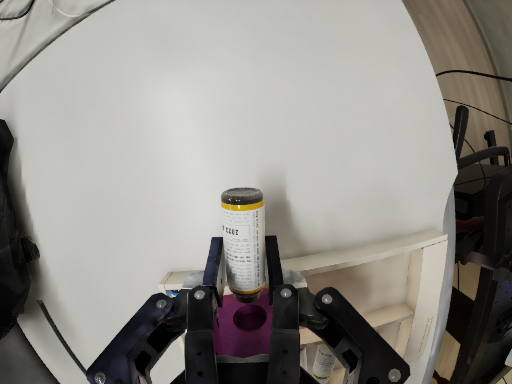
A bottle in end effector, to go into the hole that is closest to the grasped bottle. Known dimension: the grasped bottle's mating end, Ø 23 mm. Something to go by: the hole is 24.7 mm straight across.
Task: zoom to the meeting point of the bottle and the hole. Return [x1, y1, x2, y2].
[120, 130, 360, 370]
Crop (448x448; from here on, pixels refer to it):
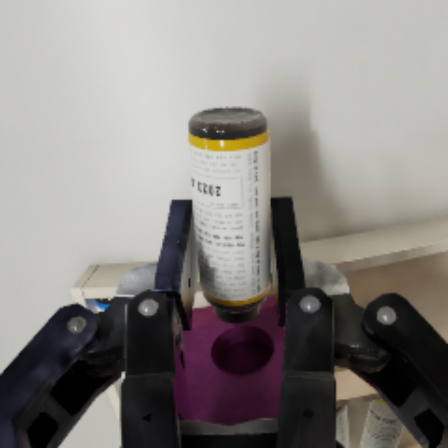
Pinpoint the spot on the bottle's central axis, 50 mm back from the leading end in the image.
(230, 179)
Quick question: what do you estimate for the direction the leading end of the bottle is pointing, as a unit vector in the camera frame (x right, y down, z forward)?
[0.02, 0.97, 0.25]
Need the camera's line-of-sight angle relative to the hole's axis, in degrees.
37.9°
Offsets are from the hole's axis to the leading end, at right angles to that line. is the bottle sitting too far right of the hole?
yes
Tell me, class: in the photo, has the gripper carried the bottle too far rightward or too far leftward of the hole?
It has carried it too far rightward.
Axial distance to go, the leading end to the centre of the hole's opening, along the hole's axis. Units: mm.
24 mm
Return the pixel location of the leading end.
(237, 308)
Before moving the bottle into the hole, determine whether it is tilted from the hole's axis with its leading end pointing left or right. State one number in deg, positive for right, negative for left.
-8.6
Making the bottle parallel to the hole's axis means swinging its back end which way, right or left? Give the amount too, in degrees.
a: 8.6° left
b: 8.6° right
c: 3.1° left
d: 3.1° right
a
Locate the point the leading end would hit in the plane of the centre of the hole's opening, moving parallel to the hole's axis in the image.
(247, 348)
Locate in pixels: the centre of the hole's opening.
(242, 349)
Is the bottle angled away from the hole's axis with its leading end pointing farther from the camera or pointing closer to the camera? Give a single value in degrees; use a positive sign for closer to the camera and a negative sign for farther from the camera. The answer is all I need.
6.1
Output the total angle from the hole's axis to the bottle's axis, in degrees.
10.5°
